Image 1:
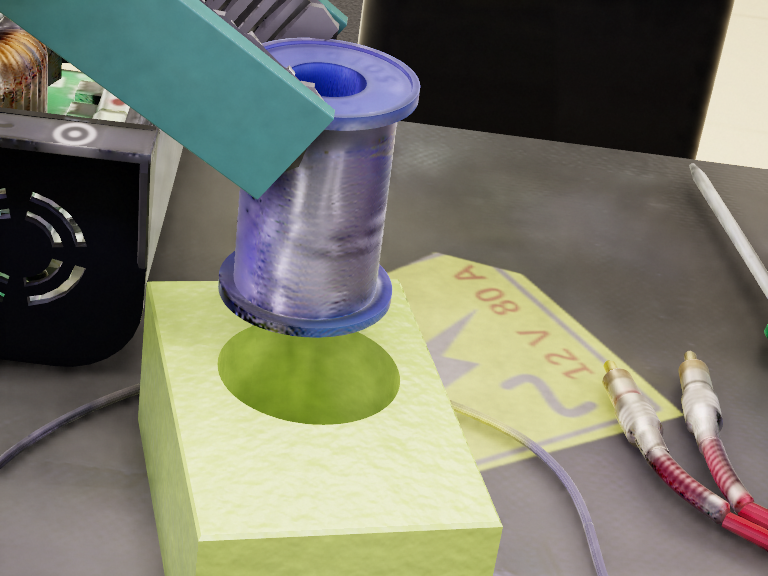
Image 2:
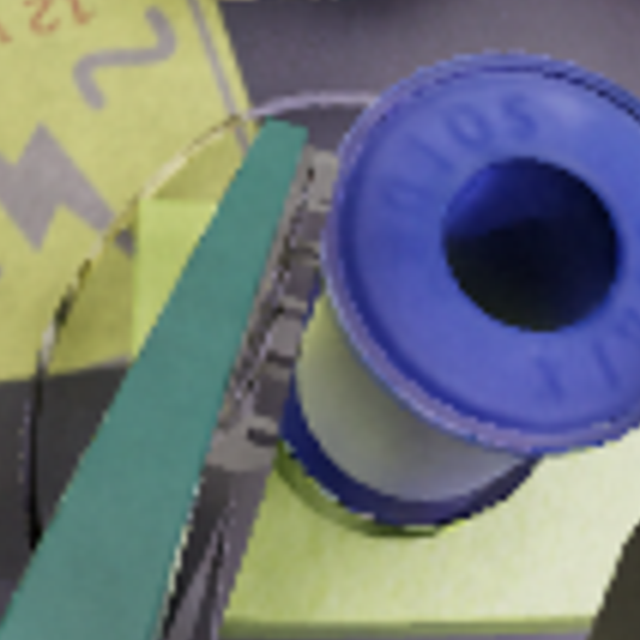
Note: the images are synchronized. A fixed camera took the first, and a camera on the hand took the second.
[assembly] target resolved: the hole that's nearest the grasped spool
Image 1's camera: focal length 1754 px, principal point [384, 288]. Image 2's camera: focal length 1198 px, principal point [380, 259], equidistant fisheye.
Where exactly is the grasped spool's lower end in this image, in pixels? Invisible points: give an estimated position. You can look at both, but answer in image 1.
[305, 290]
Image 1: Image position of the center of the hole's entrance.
[309, 369]
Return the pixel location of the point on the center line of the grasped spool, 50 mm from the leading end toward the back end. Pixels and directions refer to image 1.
[322, 88]
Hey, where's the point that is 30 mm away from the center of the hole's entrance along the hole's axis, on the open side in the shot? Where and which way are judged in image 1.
[323, 259]
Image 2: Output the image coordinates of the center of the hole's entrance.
[396, 399]
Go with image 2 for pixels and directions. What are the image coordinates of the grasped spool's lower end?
[416, 381]
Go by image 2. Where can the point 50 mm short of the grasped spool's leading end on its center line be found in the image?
[525, 256]
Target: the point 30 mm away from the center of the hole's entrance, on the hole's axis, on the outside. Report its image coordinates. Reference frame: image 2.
[445, 341]
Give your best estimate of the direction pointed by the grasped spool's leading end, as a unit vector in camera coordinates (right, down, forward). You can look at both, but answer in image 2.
[-0.18, 0.33, 0.93]
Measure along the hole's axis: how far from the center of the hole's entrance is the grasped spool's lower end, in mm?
20.8 mm
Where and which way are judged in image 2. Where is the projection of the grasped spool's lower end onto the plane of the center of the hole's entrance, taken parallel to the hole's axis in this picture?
[385, 417]
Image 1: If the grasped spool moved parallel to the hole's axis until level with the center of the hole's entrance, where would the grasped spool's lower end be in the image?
[296, 365]
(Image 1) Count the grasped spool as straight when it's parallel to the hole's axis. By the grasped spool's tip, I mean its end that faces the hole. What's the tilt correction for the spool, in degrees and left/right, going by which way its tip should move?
2° left
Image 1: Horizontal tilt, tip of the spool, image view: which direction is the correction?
Left
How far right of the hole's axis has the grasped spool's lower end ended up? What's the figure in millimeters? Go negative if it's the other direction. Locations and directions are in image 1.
-3.2
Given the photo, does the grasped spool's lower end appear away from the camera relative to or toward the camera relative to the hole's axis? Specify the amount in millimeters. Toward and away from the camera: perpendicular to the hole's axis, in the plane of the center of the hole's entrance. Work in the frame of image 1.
away, 1.1 mm
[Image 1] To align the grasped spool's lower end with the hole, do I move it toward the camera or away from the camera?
toward
